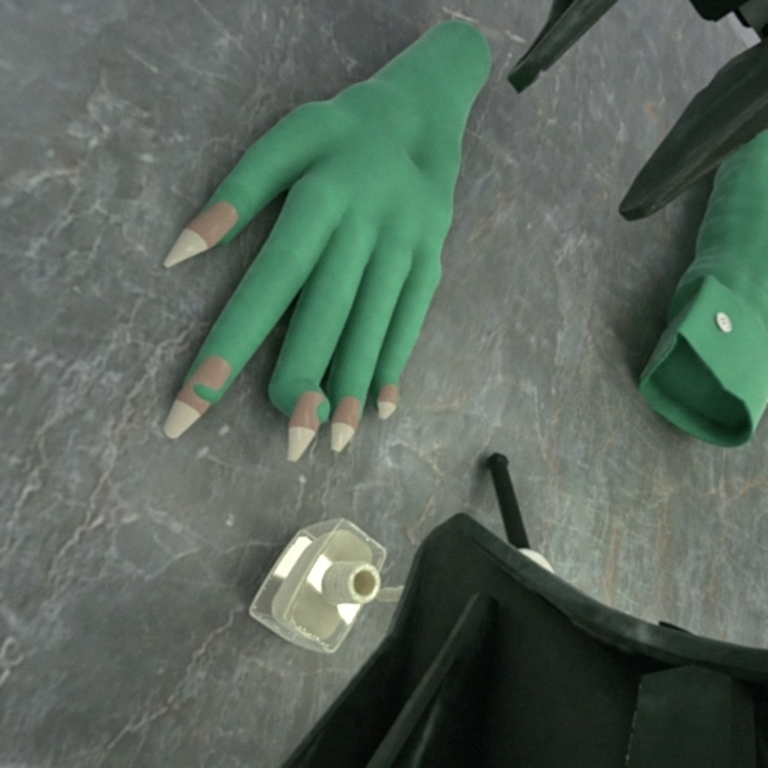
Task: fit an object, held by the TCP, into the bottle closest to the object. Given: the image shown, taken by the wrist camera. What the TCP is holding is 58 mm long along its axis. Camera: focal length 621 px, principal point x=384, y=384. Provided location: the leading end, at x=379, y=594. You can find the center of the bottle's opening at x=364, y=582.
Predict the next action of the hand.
Tilt the object's rear end 3° to the far side, pivoting on its leading end. Move the object 3.1 mm toward the top of the picture. Then guide it straight in.
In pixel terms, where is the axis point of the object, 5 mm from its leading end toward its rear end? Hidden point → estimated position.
x=388, y=594
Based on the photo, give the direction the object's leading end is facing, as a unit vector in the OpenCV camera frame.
[-0.51, 0.29, 0.81]
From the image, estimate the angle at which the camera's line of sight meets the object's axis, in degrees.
30°
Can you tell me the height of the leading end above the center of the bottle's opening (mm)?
7.2 mm
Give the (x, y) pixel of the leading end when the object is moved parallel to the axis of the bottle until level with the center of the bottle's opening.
x=364, y=594
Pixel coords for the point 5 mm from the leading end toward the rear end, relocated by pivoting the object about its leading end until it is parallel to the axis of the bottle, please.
x=389, y=594
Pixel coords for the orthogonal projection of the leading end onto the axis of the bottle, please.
x=378, y=582
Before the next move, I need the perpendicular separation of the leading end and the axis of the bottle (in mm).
3.1 mm
